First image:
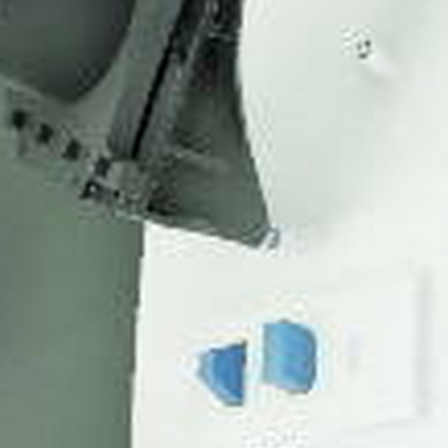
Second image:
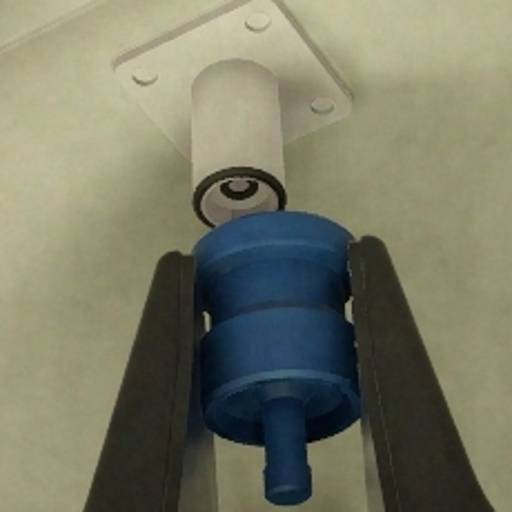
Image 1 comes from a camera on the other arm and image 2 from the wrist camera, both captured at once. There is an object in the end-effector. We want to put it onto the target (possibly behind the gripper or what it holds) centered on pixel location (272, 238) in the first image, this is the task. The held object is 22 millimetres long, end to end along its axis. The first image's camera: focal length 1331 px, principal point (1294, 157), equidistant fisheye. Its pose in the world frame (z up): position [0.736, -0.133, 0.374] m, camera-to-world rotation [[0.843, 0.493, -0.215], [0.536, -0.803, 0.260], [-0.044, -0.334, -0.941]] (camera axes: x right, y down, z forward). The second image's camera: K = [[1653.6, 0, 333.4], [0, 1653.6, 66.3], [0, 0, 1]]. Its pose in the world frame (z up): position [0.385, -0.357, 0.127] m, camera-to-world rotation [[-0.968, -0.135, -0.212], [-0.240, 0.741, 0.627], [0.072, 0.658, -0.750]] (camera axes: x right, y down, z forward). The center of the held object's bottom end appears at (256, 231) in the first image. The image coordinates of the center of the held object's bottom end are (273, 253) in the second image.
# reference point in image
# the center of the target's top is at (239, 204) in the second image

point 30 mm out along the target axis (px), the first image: (217, 212)
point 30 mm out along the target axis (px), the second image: (251, 490)
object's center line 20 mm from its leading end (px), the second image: (287, 470)
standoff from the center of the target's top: 6.4 mm
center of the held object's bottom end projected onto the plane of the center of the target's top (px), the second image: (270, 199)
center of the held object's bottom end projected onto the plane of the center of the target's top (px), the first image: (268, 237)

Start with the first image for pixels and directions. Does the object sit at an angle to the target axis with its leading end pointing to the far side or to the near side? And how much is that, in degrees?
0°

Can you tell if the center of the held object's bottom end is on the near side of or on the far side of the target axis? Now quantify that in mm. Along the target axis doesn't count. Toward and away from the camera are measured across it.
far side, 2.8 mm

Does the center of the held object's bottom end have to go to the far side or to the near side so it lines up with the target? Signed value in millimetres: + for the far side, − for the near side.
-2.8

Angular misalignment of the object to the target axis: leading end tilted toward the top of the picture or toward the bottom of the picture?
down

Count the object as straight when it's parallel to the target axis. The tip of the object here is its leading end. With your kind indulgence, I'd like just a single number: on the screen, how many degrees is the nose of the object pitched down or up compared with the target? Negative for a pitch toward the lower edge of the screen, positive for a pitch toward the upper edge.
-11°

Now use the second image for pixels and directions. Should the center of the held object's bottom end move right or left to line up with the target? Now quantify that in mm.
left, 2.8 mm

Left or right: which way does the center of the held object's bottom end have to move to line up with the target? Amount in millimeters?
left, 2.8 mm
